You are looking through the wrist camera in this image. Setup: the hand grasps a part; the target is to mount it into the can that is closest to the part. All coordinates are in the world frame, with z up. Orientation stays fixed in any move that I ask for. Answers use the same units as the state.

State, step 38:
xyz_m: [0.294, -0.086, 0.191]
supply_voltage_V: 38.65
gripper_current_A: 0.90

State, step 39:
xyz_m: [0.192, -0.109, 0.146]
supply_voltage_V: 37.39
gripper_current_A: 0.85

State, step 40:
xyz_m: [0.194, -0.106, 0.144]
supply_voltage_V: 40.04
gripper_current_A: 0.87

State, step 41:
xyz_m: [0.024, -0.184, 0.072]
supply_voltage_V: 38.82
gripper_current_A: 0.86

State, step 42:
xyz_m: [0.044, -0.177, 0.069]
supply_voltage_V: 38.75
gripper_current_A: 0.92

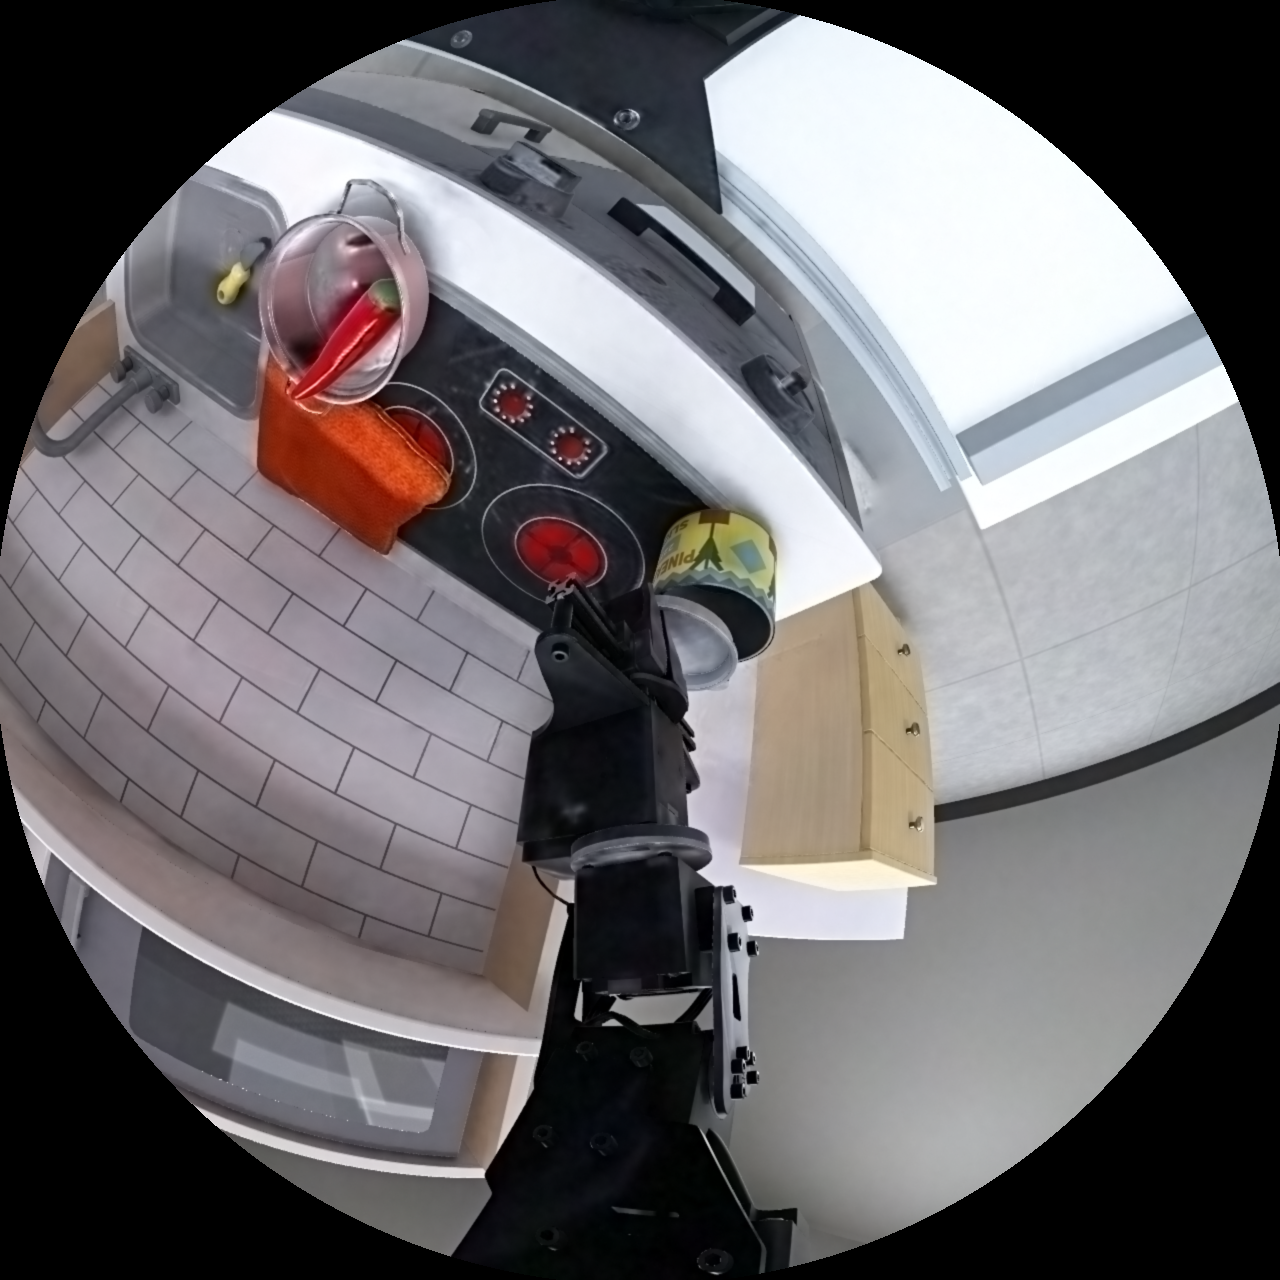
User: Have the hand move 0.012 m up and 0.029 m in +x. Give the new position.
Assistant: [0.073, -0.177, 0.081]
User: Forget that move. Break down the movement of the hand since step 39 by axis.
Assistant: [-0.148, -0.068, -0.077]
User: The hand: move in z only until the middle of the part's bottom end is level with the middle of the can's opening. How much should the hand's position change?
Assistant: [0.000, 0.000, -0.006]
